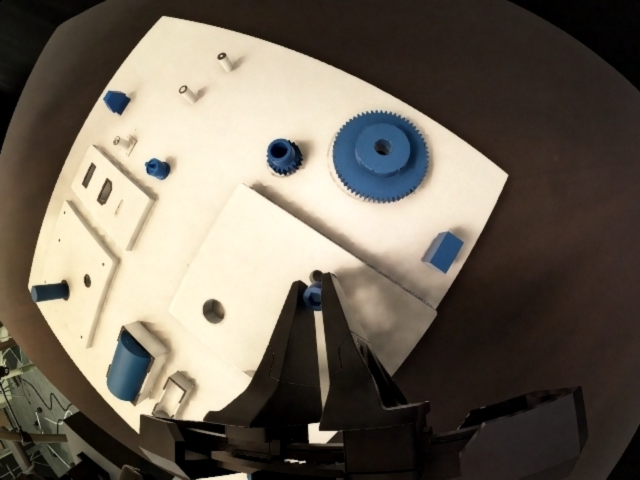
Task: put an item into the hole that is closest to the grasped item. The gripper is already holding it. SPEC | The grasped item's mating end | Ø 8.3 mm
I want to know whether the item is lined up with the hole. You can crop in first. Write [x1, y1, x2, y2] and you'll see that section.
[280, 240, 380, 340]
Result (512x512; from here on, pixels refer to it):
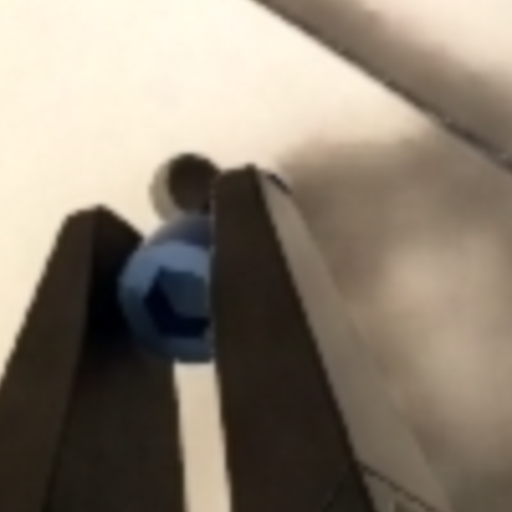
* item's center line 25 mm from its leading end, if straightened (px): (239, 229)

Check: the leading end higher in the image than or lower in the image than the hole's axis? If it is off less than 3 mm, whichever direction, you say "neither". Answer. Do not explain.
neither
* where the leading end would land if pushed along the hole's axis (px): (260, 195)
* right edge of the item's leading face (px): (293, 203)
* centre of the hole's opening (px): (189, 192)

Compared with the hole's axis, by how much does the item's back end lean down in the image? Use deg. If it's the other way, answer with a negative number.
14

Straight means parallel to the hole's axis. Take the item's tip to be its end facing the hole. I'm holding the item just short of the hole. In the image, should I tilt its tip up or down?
Down

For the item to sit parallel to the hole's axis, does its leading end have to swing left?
yes

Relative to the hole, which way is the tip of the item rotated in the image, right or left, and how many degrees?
Right, 11 degrees

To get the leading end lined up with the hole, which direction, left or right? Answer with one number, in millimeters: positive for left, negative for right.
8.2

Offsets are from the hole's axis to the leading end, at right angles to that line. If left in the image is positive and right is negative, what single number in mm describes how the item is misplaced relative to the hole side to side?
-8.2 mm
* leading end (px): (256, 201)
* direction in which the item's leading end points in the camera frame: [0.28, -0.21, 0.94]
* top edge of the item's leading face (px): (254, 165)
